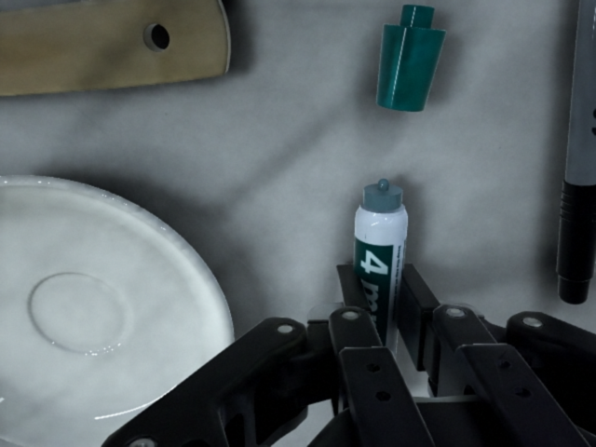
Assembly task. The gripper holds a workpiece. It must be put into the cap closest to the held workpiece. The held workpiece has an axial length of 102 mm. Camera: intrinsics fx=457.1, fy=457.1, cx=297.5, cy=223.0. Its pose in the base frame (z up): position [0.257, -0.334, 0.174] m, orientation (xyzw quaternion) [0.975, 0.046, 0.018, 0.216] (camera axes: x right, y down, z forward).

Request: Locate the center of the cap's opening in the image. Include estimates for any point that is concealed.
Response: (399, 106)
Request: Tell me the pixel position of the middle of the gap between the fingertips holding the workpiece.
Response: (373, 288)
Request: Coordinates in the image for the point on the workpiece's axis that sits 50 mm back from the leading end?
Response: (375, 309)
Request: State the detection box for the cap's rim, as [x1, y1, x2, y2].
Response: [378, 102, 422, 111]
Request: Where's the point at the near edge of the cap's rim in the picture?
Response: (399, 110)
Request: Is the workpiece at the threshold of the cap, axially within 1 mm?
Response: No
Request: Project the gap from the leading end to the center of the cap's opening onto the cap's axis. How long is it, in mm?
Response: 23.0 mm
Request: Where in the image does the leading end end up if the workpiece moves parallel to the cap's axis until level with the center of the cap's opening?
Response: (397, 107)
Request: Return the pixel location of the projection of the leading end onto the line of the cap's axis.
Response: (386, 177)
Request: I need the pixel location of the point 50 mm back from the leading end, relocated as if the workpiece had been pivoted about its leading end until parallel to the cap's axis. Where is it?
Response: (360, 305)
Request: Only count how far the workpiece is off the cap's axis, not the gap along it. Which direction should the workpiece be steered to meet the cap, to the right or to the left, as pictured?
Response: It should be steered to the right.
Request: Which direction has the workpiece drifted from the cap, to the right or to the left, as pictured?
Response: It has drifted to the left.
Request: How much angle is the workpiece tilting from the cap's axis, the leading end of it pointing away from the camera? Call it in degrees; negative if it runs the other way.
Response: +1
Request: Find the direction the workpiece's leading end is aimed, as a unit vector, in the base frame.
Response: [-0.11, 0.99, -0.04]
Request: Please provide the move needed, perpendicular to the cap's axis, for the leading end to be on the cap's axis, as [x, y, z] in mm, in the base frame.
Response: [1.2, 0.0, -1.4]
